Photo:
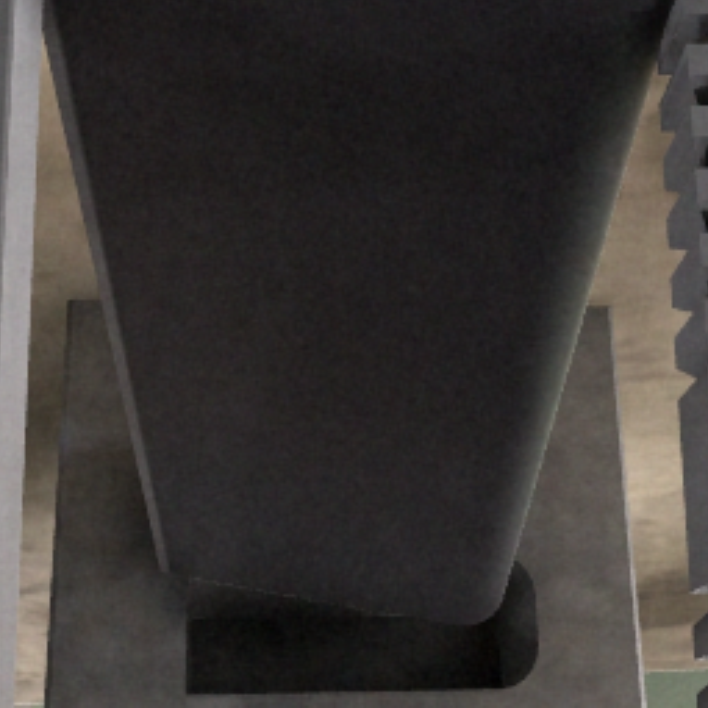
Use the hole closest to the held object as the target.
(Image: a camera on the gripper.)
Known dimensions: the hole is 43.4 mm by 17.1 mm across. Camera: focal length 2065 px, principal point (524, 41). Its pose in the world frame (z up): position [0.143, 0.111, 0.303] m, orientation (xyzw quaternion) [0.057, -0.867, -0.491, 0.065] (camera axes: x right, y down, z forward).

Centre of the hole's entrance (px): (364, 621)
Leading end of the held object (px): (342, 539)
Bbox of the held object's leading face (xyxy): [164, 449, 510, 622]
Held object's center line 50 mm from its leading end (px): (348, 395)
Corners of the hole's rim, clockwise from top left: (188, 555), (532, 552), (541, 688), (185, 695)
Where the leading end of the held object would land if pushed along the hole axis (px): (340, 545)
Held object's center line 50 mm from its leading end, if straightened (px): (384, 392)
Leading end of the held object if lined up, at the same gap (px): (366, 616)

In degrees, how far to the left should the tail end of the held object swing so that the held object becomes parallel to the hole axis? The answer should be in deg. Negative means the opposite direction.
-4

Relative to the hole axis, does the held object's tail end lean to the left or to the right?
Left

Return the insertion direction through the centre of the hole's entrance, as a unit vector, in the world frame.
[0.00, 1.00, 0.00]

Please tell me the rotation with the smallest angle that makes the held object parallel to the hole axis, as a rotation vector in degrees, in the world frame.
[0, 0, -4]

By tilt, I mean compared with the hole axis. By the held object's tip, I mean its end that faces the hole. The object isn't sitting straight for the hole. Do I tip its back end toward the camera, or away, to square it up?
Away

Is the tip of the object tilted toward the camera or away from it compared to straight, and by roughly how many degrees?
Away from the camera, 2°

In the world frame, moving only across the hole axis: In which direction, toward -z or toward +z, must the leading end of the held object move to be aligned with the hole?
+z

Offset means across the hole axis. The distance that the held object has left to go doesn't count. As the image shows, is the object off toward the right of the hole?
No

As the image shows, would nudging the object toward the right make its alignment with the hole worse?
No

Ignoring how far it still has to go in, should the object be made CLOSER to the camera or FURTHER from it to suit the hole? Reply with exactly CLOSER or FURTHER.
CLOSER

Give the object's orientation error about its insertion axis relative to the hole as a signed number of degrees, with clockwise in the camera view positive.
12°

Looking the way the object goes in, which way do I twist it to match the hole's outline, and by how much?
Counterclockwise, 12°
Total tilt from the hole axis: 4°
